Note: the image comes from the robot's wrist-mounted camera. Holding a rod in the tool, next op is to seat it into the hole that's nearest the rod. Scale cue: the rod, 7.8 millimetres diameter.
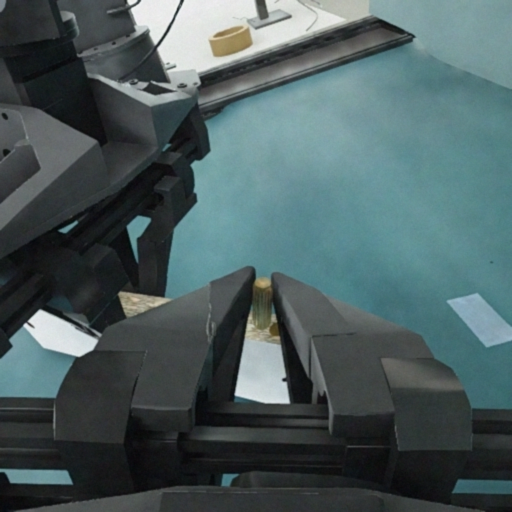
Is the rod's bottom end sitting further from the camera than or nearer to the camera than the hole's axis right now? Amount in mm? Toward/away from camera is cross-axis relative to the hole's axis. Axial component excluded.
nearer, 0.5 mm
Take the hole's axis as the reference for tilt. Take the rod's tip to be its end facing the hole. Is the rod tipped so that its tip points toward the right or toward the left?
Its tip points toward the left.
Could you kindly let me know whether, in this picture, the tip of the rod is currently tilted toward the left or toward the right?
The tip is tilted toward the left.
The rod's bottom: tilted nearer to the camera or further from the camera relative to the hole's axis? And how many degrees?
further, 6°
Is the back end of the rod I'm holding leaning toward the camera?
Yes.
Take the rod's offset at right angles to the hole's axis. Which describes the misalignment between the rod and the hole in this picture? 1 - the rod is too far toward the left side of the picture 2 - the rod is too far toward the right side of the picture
1
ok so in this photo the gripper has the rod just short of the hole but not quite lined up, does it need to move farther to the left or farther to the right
farther to the right
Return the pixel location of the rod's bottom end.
(261, 325)
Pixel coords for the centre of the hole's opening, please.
(278, 329)
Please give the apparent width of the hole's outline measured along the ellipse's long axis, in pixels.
19 px
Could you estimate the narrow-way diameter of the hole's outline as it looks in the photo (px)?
14 px
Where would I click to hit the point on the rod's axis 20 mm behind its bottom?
(262, 290)
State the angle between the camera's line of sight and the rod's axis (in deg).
40°
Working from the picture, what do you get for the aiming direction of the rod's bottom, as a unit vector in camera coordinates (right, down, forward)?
[-0.02, 0.76, 0.65]
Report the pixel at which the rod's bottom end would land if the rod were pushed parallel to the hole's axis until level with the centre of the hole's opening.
(265, 334)
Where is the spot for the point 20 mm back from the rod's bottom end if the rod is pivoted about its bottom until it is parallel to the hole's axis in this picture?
(248, 291)
